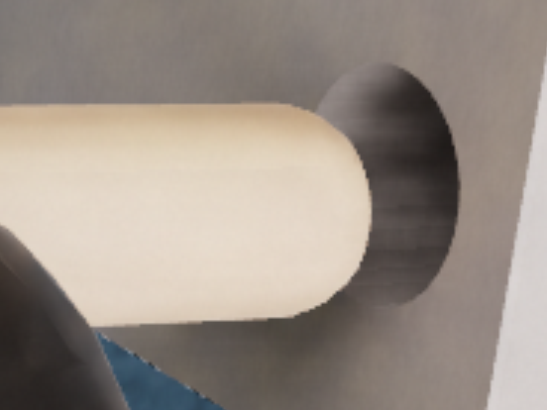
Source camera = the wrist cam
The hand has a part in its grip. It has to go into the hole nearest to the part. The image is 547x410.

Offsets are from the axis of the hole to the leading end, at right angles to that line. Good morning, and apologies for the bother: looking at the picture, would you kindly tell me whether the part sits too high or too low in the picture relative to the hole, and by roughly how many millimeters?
Too low, by 1.5 mm

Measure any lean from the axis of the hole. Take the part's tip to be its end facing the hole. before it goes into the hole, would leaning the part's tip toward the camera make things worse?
yes

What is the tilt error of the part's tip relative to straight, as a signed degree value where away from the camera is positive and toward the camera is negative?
-2°

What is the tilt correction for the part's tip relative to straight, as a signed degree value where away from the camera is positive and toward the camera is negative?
+2°
